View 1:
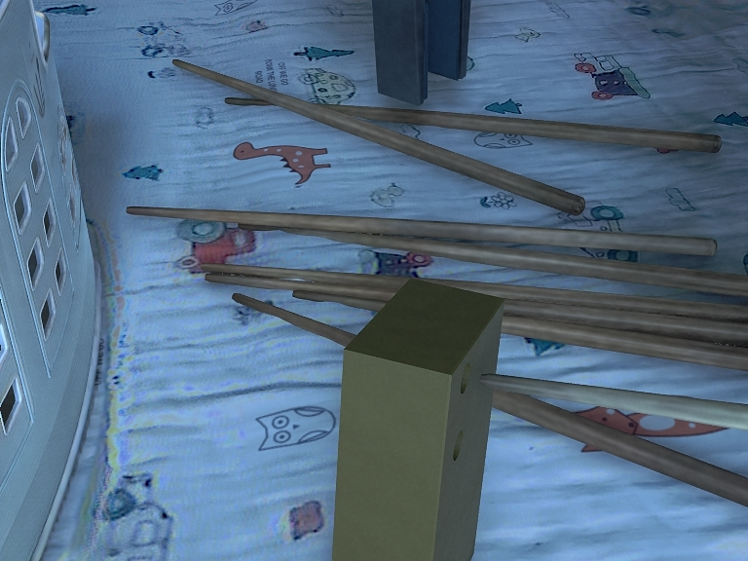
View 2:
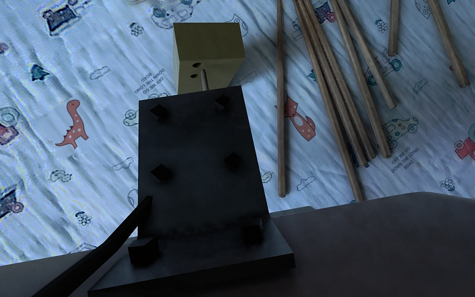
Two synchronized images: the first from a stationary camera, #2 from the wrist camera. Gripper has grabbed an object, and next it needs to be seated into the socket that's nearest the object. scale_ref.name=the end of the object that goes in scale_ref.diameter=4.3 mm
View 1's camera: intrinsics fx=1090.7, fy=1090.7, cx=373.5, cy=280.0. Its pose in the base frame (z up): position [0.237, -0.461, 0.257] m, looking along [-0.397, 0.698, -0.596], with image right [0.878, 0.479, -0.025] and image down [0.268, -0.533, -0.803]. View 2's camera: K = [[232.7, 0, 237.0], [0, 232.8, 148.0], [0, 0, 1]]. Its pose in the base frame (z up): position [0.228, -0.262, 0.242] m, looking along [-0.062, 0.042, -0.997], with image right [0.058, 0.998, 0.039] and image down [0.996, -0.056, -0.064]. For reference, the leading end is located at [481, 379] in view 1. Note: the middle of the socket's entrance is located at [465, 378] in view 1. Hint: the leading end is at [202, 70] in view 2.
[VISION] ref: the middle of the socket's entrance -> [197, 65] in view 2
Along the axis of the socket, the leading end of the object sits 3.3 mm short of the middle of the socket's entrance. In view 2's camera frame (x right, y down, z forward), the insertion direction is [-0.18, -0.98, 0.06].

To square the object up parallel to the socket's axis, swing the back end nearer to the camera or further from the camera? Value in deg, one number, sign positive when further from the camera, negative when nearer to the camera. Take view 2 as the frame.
7

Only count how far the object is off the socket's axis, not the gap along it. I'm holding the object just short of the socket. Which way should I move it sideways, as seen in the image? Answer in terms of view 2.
Left.

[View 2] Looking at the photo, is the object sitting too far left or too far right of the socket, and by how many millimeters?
Too far right, 2.9 mm

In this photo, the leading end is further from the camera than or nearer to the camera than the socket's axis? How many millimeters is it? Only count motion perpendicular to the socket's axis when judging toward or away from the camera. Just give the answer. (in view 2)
1.7 mm further
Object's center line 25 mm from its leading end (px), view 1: [584, 394]
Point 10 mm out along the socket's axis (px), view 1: [505, 387]
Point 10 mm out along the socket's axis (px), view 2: [200, 78]
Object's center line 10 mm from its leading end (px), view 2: [205, 83]
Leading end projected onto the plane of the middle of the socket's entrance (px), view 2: [202, 65]
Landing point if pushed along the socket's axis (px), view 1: [468, 376]
